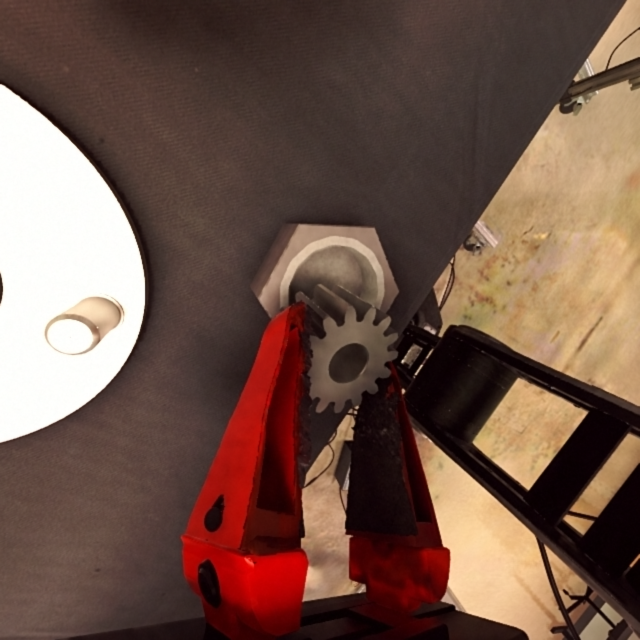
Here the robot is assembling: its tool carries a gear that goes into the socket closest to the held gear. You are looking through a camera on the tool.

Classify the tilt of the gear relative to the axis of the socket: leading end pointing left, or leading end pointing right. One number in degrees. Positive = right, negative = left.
-4
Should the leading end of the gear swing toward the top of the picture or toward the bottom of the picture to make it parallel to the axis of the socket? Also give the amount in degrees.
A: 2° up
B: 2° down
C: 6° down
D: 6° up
C
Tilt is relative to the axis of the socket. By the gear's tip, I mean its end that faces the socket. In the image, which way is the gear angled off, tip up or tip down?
Tip up
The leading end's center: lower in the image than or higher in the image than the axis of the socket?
lower
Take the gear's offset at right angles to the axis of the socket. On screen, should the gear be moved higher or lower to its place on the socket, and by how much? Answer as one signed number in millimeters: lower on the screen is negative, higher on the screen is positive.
+12.7 mm
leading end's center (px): [319, 332]
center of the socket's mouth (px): [335, 295]
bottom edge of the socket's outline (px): [334, 340]
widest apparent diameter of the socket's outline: 98 px
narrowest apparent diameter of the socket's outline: 87 px
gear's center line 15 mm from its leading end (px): [335, 349]
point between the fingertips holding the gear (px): [334, 335]
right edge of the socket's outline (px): [378, 291]
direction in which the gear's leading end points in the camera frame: [-0.41, -0.39, 0.83]
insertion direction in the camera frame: [-0.35, -0.30, 0.89]
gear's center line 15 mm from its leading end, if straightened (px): [333, 346]
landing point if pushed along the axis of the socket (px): [311, 325]
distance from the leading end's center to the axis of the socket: 17.0 mm
